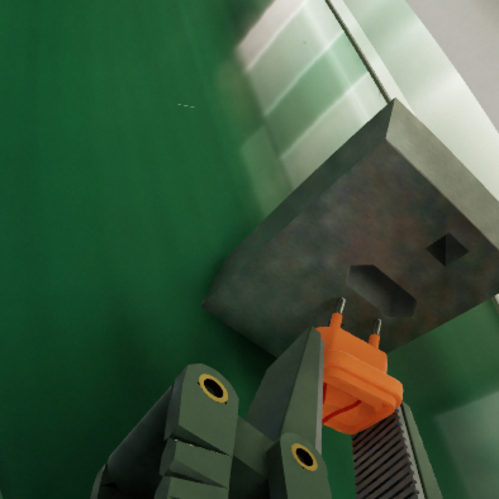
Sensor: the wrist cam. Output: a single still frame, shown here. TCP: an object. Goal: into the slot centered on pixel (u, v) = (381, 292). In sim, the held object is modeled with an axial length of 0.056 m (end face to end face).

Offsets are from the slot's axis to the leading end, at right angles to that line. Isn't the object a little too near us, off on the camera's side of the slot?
No
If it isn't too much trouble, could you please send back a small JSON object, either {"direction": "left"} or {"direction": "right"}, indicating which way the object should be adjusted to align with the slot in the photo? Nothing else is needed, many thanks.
{"direction": "right"}
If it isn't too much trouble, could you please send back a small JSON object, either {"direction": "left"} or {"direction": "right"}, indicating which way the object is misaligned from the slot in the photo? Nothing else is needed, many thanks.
{"direction": "left"}
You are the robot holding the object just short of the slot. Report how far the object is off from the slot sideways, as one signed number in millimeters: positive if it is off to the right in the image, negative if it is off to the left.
-7 mm
